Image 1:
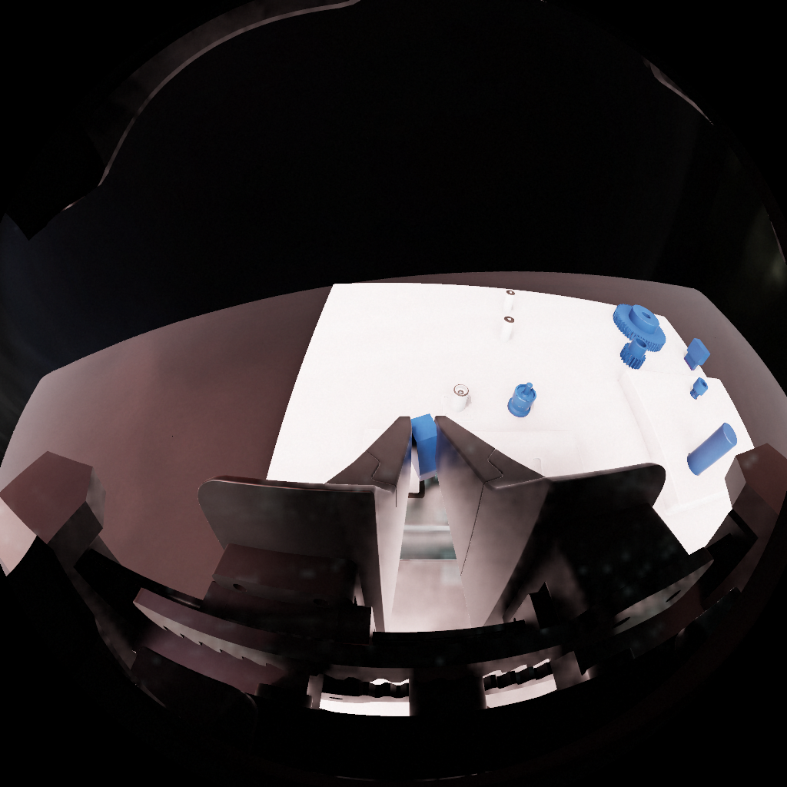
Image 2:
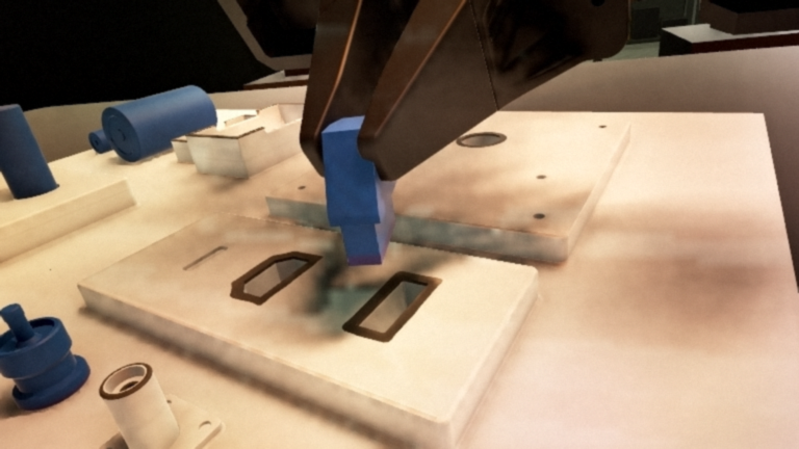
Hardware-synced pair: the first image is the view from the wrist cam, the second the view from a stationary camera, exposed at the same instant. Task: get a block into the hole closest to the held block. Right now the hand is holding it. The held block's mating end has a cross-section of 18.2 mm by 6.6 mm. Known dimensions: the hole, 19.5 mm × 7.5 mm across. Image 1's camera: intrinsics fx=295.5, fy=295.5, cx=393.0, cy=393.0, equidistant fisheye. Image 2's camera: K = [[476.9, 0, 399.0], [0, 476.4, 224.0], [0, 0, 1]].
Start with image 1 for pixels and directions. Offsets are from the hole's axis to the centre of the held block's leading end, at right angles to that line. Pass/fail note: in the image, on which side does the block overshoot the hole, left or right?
Right
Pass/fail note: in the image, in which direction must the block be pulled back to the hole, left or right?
Left
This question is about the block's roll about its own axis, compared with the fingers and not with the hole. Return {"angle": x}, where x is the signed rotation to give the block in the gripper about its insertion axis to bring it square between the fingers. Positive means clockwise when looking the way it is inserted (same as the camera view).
{"angle": 20}
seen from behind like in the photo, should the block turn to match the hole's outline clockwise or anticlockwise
clockwise
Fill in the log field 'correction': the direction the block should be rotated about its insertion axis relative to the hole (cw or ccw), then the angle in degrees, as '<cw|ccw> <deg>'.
cw 23
